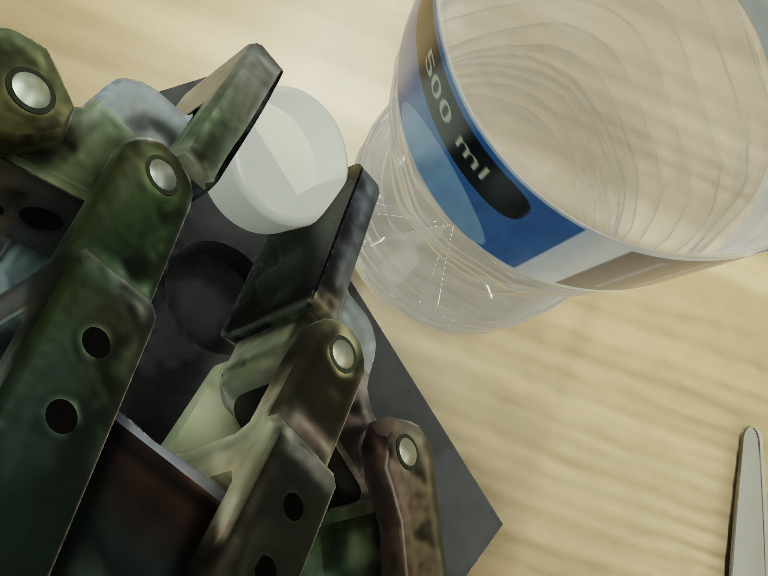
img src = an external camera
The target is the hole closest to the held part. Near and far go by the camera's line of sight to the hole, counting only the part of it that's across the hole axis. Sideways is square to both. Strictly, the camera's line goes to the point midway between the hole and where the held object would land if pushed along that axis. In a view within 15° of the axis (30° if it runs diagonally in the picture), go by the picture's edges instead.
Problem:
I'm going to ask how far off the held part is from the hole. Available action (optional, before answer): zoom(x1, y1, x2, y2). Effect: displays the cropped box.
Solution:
zoom(0, 0, 450, 450)
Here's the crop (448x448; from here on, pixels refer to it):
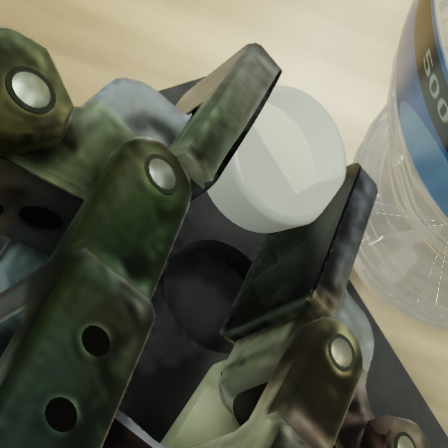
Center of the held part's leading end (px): (260, 166)
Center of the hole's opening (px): (219, 295)
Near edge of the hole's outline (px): (179, 327)
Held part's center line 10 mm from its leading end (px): (290, 155)
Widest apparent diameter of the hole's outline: 121 px
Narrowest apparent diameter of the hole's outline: 97 px
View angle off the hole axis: 37.0°
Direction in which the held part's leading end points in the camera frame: [-0.65, 0.08, 0.76]
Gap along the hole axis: 33.9 mm
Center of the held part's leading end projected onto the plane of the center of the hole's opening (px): (174, 235)
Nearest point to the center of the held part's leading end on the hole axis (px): (310, 236)
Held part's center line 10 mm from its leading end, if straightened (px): (290, 141)
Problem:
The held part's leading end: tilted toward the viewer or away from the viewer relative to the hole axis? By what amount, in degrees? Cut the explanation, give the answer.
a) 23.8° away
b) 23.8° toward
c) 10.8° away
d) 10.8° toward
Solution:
c
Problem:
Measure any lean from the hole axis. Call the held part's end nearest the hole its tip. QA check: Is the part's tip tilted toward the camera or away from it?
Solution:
The tip is tilted 10.8° away from the camera.
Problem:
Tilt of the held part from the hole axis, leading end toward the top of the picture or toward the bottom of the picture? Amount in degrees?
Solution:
Up, 11.2°
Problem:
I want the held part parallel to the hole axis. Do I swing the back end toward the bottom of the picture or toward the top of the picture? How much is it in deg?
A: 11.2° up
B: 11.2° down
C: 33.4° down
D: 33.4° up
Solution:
A
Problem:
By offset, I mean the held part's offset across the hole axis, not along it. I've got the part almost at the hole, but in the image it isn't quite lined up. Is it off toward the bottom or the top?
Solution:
top
